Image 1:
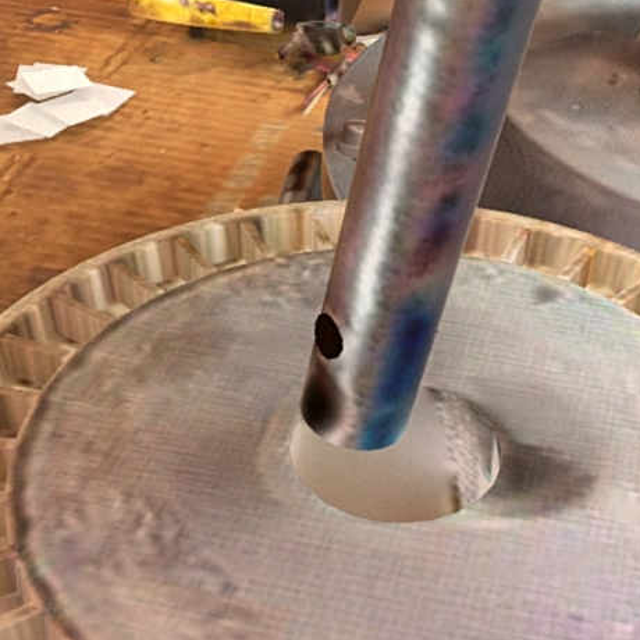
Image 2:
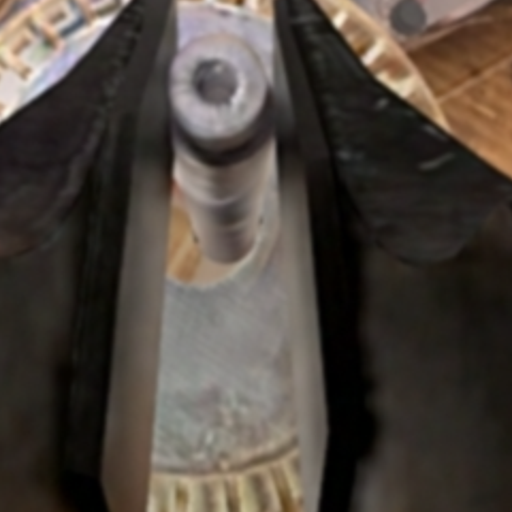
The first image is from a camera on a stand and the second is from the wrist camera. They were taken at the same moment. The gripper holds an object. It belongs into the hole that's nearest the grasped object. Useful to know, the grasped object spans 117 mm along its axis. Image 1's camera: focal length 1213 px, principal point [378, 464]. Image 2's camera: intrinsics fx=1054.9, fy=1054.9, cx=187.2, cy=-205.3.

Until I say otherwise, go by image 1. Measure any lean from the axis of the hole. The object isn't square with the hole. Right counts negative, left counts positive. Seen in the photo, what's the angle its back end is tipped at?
-10.7°
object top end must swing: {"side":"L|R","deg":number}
{"side":"L","deg":10.7}
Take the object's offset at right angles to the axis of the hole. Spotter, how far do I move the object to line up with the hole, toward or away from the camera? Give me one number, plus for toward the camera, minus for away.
+1.2 mm
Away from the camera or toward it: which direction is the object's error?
Away from the camera.
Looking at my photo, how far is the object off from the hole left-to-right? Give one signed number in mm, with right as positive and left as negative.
-5.7 mm
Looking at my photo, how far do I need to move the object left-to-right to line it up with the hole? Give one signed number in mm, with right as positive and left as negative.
+5.7 mm
